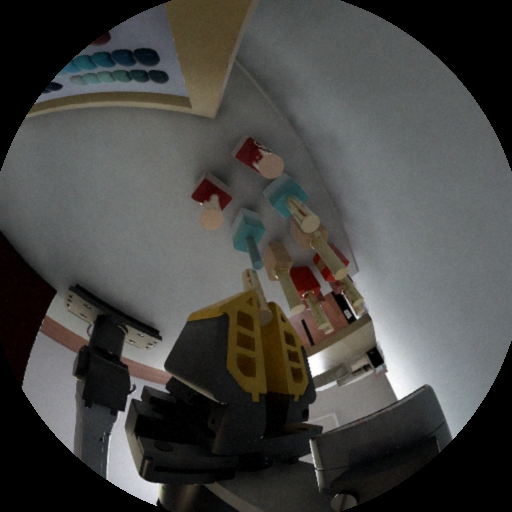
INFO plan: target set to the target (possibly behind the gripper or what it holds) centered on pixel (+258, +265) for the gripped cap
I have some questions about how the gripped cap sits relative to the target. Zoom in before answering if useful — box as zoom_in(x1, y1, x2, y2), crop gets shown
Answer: zoom_in(200, 220, 300, 320)
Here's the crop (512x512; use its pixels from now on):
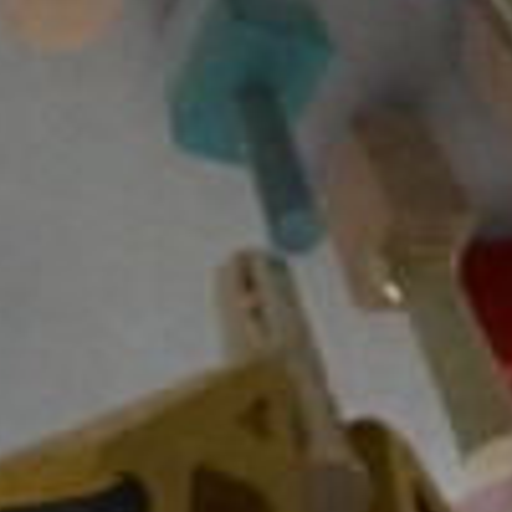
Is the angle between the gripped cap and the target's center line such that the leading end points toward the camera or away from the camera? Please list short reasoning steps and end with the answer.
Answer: Leading end at (251, 282)
30 mm back along its center line: (287, 418)
If it were straight, that would be at (292, 439)
The difference has a component of 19.8 px toward the camera
At about 4.54 px/mm, that's 19.8 / 4.54 = 4.4 mm
Its rear end leans asin(4.4 / 30) = 8° that way, so its leading end points away from the camera
Final answer: away
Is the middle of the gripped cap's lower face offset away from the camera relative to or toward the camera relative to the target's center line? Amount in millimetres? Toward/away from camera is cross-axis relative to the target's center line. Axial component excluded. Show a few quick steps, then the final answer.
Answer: Leading end at (251, 282), target at (297, 233)
Gap along the axis ≈ 5.6 mm
Pushed straight on, it lands at (245, 258)
Its miss has a component of 9.3 px away from the camera
Scale that way ≈ 4.7 px/mm
Offset = 9.3 / 4.7 = 2.0 mm
Final answer: away, 2.0 mm
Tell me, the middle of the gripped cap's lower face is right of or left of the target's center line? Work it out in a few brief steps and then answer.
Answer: Leading end at (251, 282), target at (297, 233)
Gap along the axis ≈ 5.6 mm
Pushed straight on, it lands at (245, 258)
Its miss has a component of 56.9 px left
Scale that way ≈ 6.45 px/mm
Offset = 56.9 / 6.45 = 8.8 mm
Final answer: left
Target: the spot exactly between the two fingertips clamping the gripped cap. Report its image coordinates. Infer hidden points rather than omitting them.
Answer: (306, 393)
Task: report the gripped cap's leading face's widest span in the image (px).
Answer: 83 px
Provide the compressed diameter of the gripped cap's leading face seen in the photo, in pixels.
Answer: 66 px
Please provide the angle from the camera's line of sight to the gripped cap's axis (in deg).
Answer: 37°
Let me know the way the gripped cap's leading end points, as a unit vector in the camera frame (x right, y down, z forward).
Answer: [-0.18, -0.49, 0.85]
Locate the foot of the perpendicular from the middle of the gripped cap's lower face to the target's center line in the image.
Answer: (305, 257)
